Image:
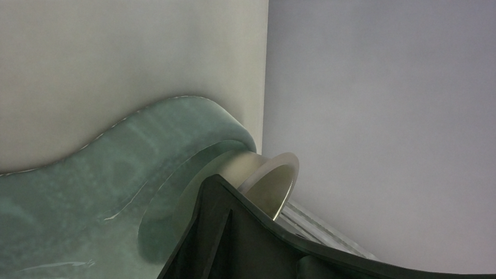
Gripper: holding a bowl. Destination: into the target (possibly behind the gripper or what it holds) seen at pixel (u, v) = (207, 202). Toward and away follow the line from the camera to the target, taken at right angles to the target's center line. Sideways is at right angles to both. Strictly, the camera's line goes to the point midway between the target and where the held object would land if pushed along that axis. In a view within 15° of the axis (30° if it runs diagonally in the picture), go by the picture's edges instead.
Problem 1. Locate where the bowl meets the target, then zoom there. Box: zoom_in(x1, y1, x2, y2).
zoom_in(80, 49, 310, 279)
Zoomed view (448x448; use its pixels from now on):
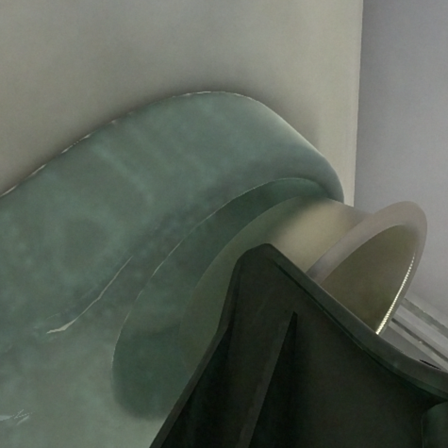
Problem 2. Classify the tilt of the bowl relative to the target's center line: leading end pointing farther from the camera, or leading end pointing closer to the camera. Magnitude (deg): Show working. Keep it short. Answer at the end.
Leading end at [267, 281]
10 mm back along its center line: [282, 294]
If it were straight, that would be at [282, 293]
The difference has a component of 0.2 px farther from the camera
At about 0.95 px/mm, that's 0.2 / 0.95 = 0.2 mm
Its back end leans asin(0.2 / 10) = 1° that way, so its leading end points closer to the camera
So: 1° closer
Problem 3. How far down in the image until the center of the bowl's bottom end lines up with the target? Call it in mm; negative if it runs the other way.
11.4
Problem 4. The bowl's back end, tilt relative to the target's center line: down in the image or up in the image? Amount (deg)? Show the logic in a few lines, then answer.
Leading end at [267, 281]
10 mm back along its center line: [282, 294]
If it were straight, that would be at [282, 293]
The difference has a component of 0.5 px down in the image
At about 2.28 px/mm, that's 0.5 / 2.28 = 0.2 mm
Its back end leans asin(0.2 / 10) = 1° that way, so its leading end points up in the image
So: 1° down
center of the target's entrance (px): [248, 298]
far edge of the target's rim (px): [288, 330]
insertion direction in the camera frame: [-0.75, -0.44, 0.49]
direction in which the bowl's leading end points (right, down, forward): [-0.74, -0.47, 0.49]
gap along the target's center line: 2.3 mm
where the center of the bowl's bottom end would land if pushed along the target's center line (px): [264, 278]
